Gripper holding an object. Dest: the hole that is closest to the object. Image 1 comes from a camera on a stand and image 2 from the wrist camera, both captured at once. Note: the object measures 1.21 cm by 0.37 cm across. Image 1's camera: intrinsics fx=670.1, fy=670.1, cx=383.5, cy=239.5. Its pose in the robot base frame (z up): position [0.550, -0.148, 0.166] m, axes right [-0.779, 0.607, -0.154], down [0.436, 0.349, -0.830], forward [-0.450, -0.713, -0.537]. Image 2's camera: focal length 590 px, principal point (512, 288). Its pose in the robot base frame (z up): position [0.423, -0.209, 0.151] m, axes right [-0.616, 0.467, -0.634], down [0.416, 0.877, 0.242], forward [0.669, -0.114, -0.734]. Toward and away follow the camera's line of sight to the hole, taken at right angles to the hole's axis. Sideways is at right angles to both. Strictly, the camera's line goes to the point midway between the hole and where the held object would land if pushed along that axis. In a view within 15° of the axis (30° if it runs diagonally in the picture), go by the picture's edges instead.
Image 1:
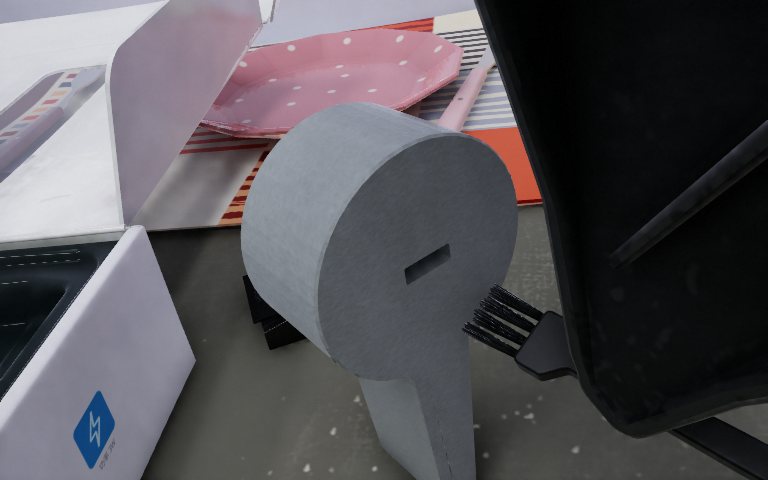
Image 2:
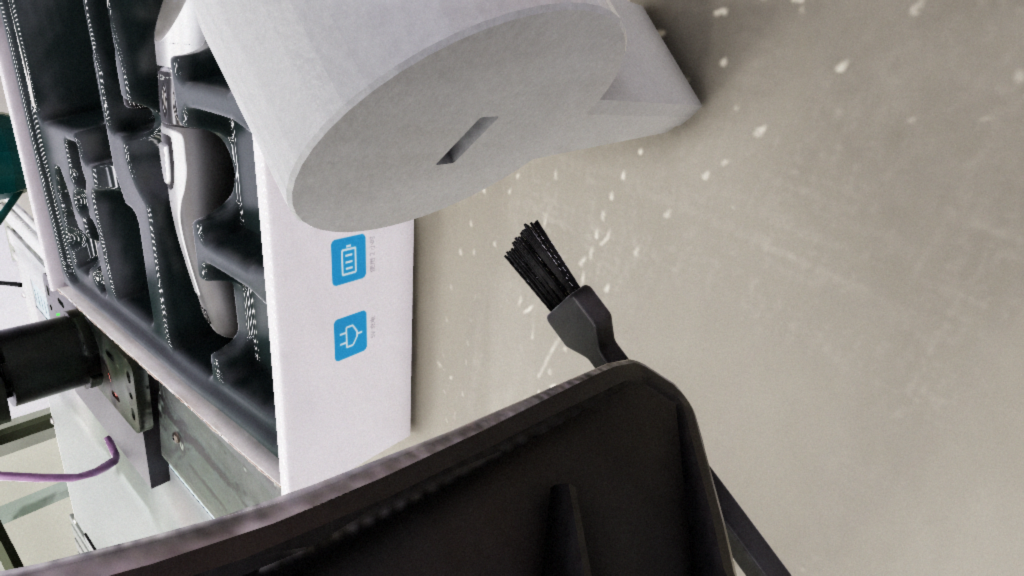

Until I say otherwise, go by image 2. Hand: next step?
Tilt the object's tail end 8° to the left, pivoting on its leading end. Turn it 23° clockwise, as seen from its tail end. Shift the object 2.7 mm toward the viewer. Then slide it straight in.

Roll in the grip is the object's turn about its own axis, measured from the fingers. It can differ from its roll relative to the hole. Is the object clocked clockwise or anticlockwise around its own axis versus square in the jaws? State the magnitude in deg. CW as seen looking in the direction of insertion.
26° anticlockwise
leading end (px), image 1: (477, 307)
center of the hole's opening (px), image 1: (428, 263)
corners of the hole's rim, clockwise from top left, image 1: (403, 269), (448, 242), (451, 258), (406, 285)
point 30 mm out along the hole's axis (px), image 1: (534, 324)
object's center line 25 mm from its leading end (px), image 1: (588, 368)
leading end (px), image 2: (516, 235)
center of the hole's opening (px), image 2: (466, 141)
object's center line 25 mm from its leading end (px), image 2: (612, 364)
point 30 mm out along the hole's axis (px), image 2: (556, 308)
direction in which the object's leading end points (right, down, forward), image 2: [-0.58, -0.80, 0.12]
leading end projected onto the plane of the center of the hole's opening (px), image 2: (468, 147)
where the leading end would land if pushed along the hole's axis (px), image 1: (423, 275)

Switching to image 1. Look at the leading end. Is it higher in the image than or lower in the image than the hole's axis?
lower

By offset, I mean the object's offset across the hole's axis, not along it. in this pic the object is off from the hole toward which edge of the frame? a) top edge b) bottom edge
b
